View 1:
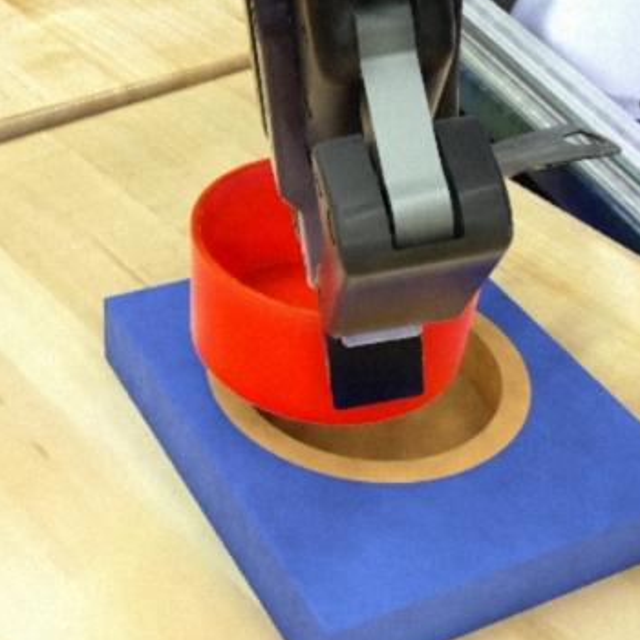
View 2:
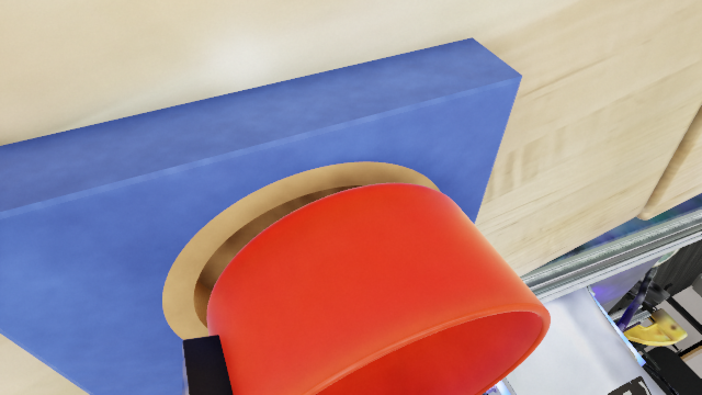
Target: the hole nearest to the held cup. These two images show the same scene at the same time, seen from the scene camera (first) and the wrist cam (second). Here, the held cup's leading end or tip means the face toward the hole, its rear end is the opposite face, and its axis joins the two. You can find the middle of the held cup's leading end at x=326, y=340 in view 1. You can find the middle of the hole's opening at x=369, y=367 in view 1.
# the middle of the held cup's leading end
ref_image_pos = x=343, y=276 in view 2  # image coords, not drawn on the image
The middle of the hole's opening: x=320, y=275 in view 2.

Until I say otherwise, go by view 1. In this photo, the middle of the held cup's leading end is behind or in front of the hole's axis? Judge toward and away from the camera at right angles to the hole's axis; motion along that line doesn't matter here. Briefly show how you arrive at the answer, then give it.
View 1: leading end at x=326, y=340, hole at x=369, y=367
View 2: leading end at x=343, y=276, hole at x=320, y=275
Let g be the gap along the axis, d the offset away from view 1's camera, and s the offset to the right in view 1
s ≈ -12.3 mm
In view 1 it looks 5.4 mm out along the axis: 0.78 g + 0.63 d + 0.01 s = 5.4
In view 2 it looks 5.4 mm across the axis (right is positive): 0.73 d - 0.68 s = 5.4
Solving: g = 10.4 mm, d = -4.1 mm
Answer: in front
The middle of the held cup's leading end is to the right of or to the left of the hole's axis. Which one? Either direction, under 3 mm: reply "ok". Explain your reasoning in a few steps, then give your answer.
Leading end at x=326, y=340, hole at x=369, y=367
Gap along the axis ≈ 10.4 mm
Pushed straight in, it lands at x=322, y=370
Its miss has a component of 46.0 px to the left
Scale that way ≈ 3.73 px/mm
Offset = 46.0 / 3.73 = 12.3 mm
Answer: left
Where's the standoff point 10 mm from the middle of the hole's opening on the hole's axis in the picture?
x=373, y=338
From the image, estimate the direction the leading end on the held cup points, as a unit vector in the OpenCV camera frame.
[-0.10, 0.77, 0.63]
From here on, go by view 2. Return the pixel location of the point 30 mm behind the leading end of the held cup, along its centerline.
x=392, y=384
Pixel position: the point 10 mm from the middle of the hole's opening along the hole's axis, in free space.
x=331, y=303
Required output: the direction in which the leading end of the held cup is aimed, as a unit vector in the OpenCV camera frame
[-0.38, -0.68, 0.63]
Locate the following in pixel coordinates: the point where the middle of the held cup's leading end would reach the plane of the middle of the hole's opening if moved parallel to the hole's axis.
x=329, y=247
